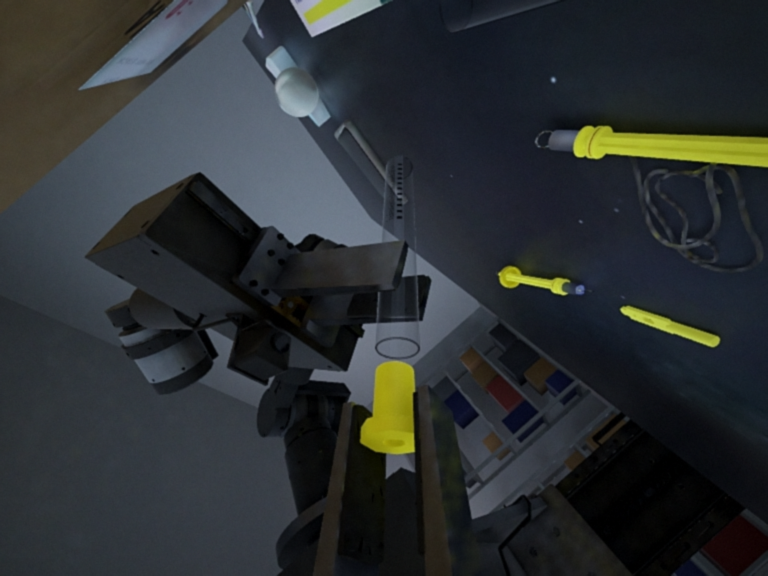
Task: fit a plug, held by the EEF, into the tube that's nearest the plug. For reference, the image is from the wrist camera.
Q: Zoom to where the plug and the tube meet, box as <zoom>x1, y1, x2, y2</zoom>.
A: <zoom>300, 330, 480, 510</zoom>
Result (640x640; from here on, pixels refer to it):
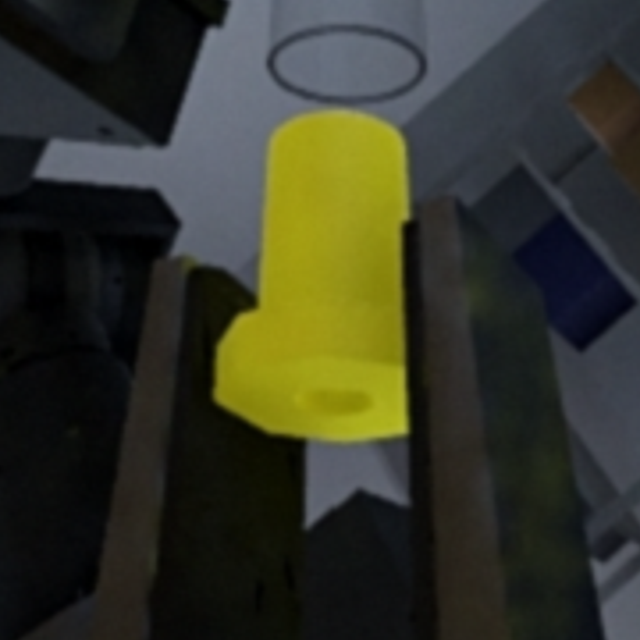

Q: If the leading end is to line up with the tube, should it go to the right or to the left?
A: Right

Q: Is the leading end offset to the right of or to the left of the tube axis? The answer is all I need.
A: Left

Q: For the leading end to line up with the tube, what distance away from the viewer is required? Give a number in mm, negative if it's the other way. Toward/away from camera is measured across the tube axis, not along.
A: -5.6

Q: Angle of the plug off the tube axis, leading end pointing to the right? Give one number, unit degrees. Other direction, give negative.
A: 0

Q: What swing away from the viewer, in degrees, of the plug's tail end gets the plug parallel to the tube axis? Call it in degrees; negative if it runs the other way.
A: 6
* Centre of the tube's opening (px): (346, 69)
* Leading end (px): (337, 145)
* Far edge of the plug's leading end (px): (336, 179)
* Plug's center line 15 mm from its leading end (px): (335, 270)
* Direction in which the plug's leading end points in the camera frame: [0.03, -0.71, 0.70]
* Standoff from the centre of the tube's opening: 7.0 mm
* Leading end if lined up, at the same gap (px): (346, 125)
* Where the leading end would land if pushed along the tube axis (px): (337, 91)
